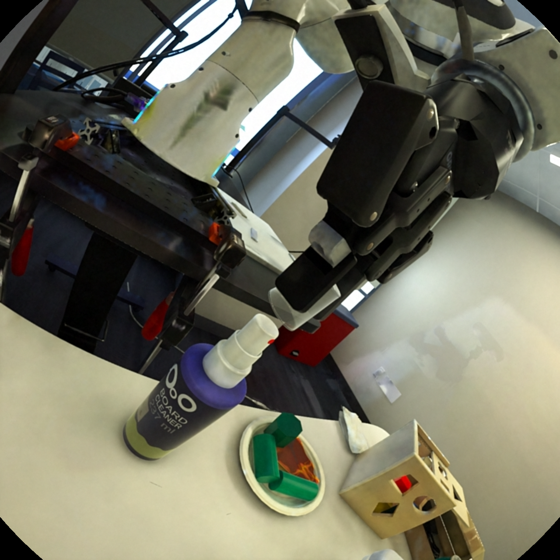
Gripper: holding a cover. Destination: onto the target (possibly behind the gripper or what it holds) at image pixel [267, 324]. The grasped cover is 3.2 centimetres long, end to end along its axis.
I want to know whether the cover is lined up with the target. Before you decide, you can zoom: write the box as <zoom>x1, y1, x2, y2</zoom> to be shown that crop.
<zoom>220, 270, 320, 370</zoom>
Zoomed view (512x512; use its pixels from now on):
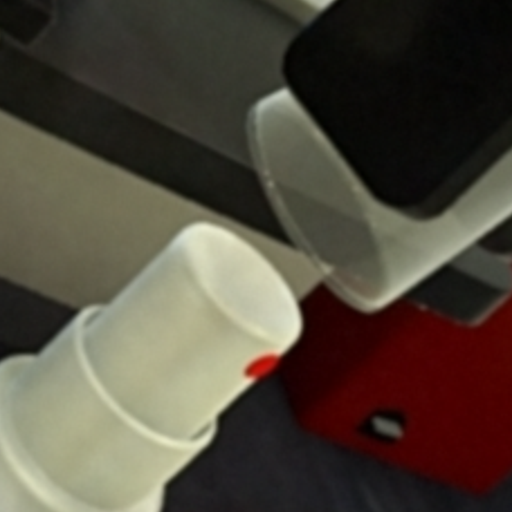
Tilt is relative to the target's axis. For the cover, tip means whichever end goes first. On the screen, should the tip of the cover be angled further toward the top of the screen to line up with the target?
No
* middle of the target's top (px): (245, 279)
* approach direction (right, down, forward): [-0.67, 0.70, 0.26]
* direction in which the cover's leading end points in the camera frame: [-0.82, 0.51, 0.27]
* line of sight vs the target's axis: 66 degrees
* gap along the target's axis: 13 mm
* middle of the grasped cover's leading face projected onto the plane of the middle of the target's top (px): (239, 282)
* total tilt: 13 degrees
